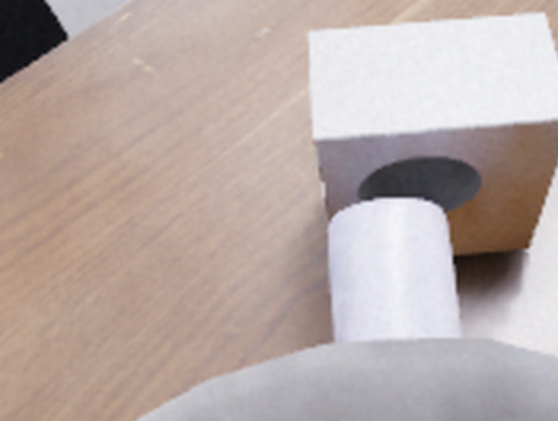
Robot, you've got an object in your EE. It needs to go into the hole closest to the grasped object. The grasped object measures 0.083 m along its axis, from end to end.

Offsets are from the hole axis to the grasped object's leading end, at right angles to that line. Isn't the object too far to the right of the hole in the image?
No
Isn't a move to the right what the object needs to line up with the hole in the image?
Yes
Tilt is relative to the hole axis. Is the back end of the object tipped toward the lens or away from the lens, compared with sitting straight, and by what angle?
Away from the lens, 4.5°
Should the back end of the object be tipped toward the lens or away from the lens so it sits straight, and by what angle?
Toward the lens, 4.5°
